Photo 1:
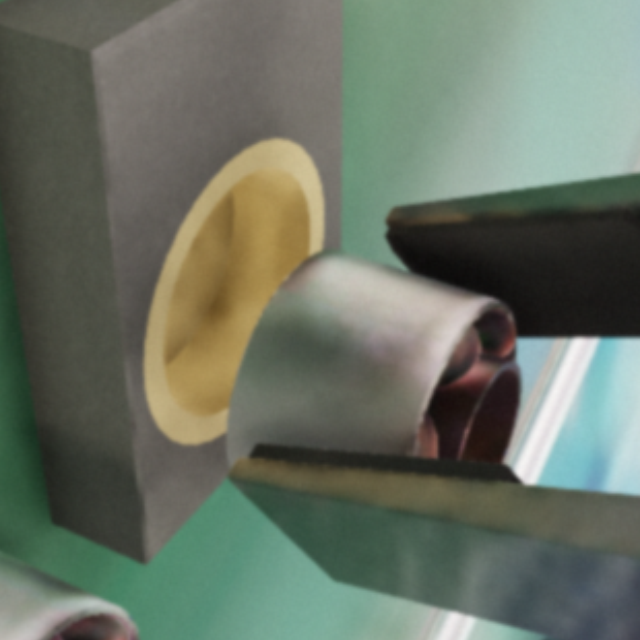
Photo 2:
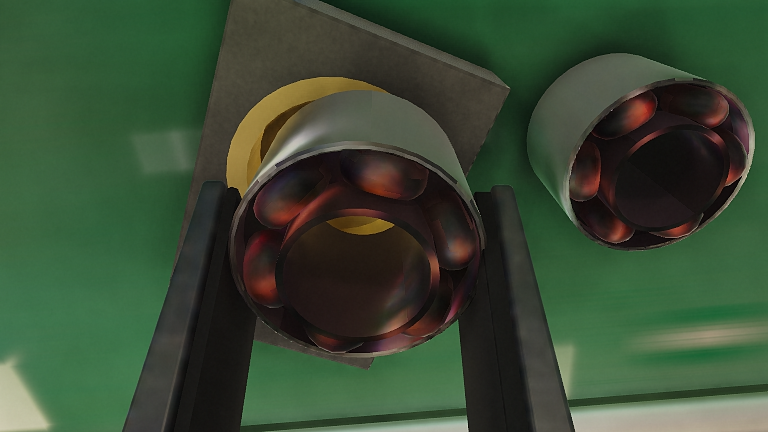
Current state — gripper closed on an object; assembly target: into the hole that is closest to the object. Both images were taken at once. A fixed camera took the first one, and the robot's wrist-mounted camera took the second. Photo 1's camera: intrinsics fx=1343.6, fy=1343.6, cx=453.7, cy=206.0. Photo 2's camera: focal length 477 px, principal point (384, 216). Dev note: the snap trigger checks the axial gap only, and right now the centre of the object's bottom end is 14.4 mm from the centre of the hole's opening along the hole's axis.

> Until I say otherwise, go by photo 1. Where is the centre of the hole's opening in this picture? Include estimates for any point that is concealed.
(242, 292)

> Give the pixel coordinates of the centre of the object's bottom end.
(297, 371)

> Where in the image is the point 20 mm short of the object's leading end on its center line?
(398, 407)

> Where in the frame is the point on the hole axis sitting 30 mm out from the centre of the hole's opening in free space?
(390, 344)

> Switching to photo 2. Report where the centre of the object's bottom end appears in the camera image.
(362, 186)

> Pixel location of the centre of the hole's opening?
(334, 185)

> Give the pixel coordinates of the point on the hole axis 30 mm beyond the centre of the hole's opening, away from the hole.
(325, 244)

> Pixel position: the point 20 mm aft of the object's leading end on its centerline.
(360, 229)

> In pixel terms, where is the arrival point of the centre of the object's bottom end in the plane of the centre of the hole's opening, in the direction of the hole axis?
(363, 163)

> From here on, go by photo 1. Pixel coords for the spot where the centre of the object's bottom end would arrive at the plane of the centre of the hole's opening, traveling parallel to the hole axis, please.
(229, 345)

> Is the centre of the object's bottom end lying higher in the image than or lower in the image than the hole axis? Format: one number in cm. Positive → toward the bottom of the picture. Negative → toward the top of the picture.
1.0

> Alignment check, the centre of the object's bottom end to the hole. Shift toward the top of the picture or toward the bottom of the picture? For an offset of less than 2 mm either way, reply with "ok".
up

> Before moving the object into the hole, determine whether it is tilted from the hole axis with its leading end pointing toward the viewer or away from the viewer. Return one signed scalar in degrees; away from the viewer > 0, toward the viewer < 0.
0

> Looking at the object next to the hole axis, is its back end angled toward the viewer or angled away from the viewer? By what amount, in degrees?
0°

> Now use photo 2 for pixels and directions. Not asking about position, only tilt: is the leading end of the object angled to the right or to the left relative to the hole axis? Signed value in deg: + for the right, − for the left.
0
